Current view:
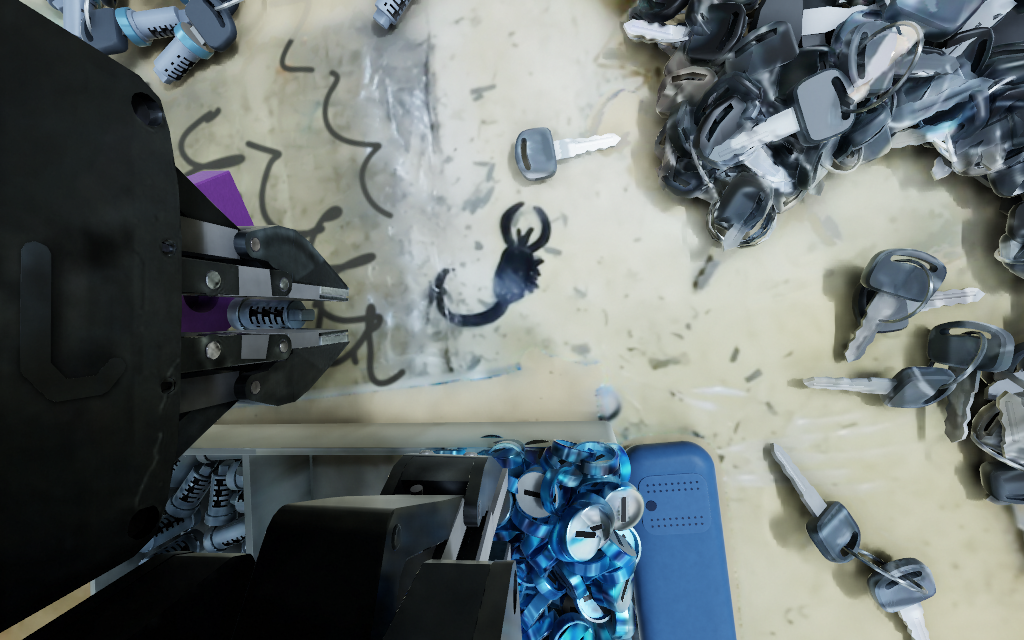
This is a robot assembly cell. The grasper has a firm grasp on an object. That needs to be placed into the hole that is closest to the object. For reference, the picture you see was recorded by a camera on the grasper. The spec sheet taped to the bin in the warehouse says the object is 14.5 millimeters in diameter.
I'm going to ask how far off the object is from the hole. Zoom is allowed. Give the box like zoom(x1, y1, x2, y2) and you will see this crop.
zoom(100, 170, 370, 440)
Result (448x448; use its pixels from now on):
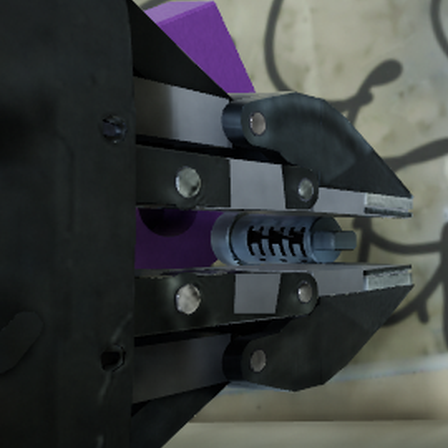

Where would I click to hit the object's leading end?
[234, 238]

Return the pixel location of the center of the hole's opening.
[169, 204]

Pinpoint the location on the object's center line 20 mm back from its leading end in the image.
[305, 239]

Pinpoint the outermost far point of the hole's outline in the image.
[197, 205]

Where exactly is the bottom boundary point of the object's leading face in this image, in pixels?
[234, 267]

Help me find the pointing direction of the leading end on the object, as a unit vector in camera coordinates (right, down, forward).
[-0.99, -0.02, 0.16]

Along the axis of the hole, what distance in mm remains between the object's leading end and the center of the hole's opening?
23.1 mm

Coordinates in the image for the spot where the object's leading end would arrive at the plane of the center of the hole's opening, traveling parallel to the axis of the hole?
[152, 235]

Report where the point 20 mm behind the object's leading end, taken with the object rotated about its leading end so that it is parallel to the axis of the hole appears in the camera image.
[307, 240]

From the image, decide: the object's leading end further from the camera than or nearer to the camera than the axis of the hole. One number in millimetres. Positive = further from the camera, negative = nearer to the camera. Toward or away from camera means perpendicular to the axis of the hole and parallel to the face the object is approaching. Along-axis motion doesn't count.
-4.5

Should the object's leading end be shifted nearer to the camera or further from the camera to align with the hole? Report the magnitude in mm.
4.5 mm further

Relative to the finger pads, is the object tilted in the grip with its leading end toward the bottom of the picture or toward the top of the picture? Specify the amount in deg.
0 degrees

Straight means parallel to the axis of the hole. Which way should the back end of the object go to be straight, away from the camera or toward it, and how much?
Away from the camera, 2 degrees.

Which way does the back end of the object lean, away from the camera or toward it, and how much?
Toward the camera, 2 degrees.
